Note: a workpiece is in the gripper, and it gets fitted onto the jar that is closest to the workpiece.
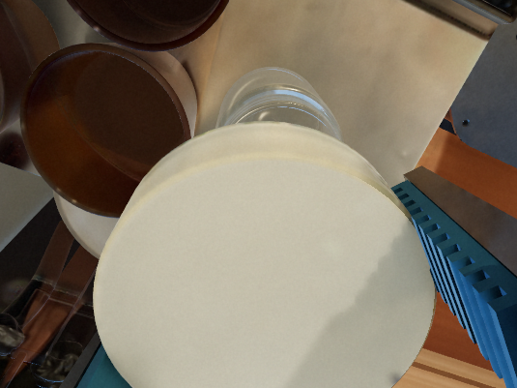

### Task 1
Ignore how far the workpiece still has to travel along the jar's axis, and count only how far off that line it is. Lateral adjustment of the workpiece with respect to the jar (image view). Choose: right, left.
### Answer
Right

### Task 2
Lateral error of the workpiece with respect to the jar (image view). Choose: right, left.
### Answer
Left

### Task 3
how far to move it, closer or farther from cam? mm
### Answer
farther, 13.4 mm

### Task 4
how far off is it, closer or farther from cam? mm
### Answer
closer, 13.4 mm
